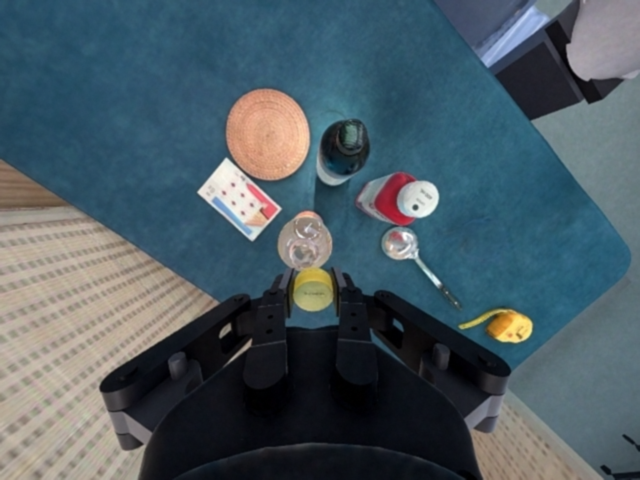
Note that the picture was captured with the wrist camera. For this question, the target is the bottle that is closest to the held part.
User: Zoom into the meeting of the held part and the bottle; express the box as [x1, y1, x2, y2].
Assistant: [250, 220, 350, 320]
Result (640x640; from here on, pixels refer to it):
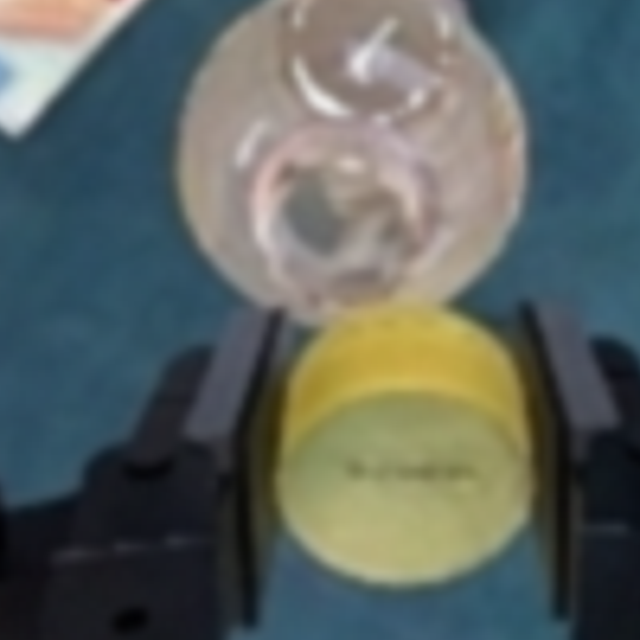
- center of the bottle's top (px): (340, 235)
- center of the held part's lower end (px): (405, 401)
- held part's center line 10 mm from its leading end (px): (405, 452)
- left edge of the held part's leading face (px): (288, 395)
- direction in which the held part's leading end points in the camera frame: [-0.04, -0.43, 0.90]

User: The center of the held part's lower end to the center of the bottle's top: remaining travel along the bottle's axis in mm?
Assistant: Hard to tell from this far: probably 24 to 43 mm. A closer look would help.
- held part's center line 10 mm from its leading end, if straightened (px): (405, 436)
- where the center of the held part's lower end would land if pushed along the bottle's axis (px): (404, 315)

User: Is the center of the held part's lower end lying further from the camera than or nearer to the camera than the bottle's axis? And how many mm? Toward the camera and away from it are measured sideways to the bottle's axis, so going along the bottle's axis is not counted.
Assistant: 12 mm further

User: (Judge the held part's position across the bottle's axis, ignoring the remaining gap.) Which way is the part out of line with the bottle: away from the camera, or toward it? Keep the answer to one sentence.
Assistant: It is out of line away from the camera.

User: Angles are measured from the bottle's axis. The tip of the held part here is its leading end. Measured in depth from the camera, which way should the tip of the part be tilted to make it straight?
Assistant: Away from the camera

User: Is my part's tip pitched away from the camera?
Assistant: No.

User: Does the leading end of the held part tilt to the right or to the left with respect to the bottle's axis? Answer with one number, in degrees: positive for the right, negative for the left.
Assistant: -1
